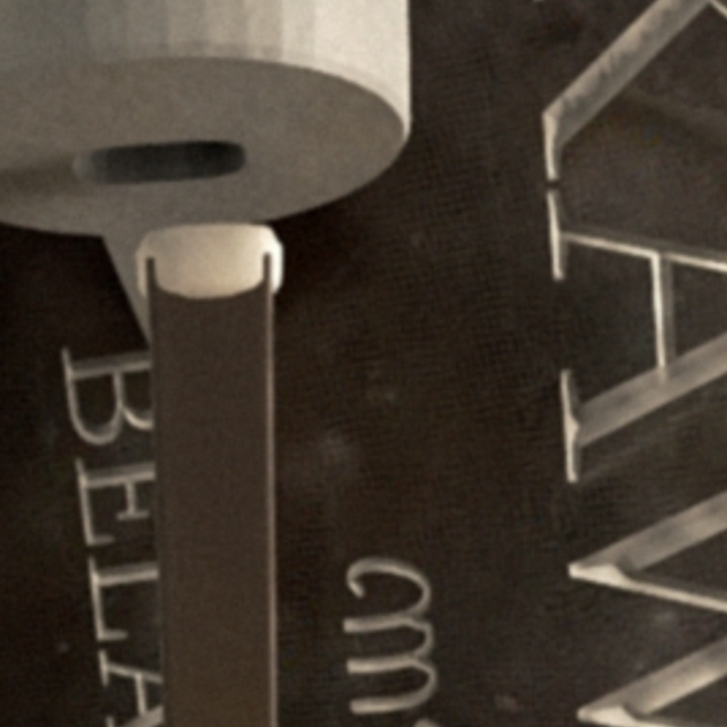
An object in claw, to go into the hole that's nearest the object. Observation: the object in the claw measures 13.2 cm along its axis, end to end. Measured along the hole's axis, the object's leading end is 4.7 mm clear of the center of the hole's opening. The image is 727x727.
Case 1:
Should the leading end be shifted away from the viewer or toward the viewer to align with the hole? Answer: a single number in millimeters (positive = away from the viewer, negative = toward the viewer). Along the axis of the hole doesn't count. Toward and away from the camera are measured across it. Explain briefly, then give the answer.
Leading end at (208, 228), hole at (160, 163)
Gap along the axis ≈ 4.7 mm
Pushed straight in, it lands at (204, 151)
Its miss has a component of 9.1 px toward the viewer
Scale that way ≈ 5.47 px/mm
Offset = 9.1 / 5.47 = 1.7 mm
Answer: 1.7
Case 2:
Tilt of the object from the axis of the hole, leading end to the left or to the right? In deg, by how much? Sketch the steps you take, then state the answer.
Leading end at (208, 228)
30 mm back along its center line: (219, 682)
If it were straight, that would be at (228, 688)
The difference has a component of 8.4 px to the left
At about 14.33 px/mm, that's 8.4 / 14.33 = 0.6 mm
Its rear end leans asin(0.6 / 30) = 1° that way, so its leading end points to the right
Answer: Right, 1 deg
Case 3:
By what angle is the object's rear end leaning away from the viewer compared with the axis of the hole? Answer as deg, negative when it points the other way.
6
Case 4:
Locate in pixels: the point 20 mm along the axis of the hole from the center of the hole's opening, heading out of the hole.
(175, 473)
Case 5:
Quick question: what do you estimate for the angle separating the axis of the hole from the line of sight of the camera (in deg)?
72 deg
